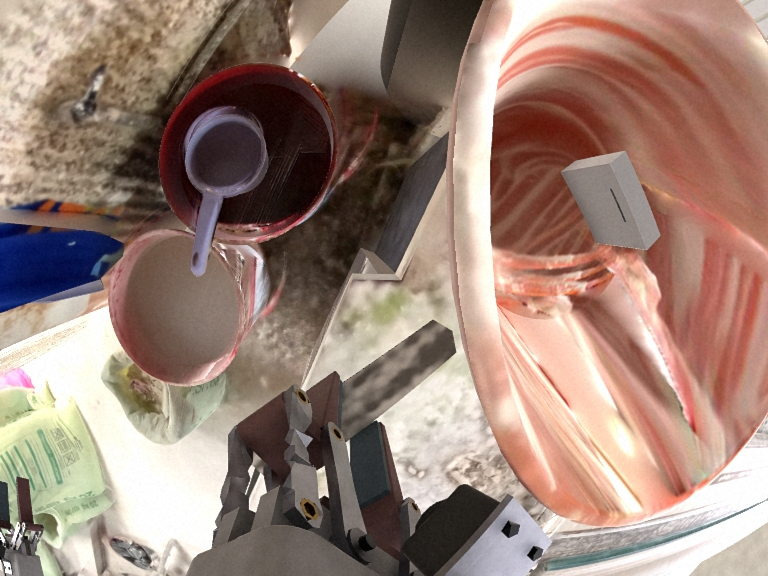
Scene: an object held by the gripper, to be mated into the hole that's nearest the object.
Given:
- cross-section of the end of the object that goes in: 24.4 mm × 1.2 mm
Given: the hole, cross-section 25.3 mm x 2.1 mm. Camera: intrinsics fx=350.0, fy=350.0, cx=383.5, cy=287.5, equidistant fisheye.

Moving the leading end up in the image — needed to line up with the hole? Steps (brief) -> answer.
Leading end at (452, 330), hole at (618, 205)
Gap along the axis ≈ 137.0 mm
Pushed straight in, it lands at (613, 197)
Its miss has a component of 9.0 px up in the image
Scale that way ≈ 1.54 px/mm
Offset = 9.0 / 1.54 = 5.8 mm
Answer: No
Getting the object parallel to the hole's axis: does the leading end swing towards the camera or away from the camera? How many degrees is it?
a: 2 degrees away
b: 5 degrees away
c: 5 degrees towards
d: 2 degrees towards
c
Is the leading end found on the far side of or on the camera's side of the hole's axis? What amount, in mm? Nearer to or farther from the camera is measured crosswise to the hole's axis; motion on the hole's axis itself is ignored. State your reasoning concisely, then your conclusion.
Leading end at (452, 330), hole at (618, 205)
Gap along the axis ≈ 137.0 mm
Pushed straight in, it lands at (613, 197)
Its miss has a component of 1.6 px towards the camera
Scale that way ≈ 0.88 px/mm
Offset = 1.6 / 0.88 = 1.8 mm
Answer: Camera's side, 1.8 mm
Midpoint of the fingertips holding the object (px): (346, 411)
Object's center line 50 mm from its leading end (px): (379, 386)
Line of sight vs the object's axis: 81 degrees
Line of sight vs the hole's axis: 52 degrees
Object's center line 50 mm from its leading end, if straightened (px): (378, 383)
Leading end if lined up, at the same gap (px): (458, 339)
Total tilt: 5 degrees
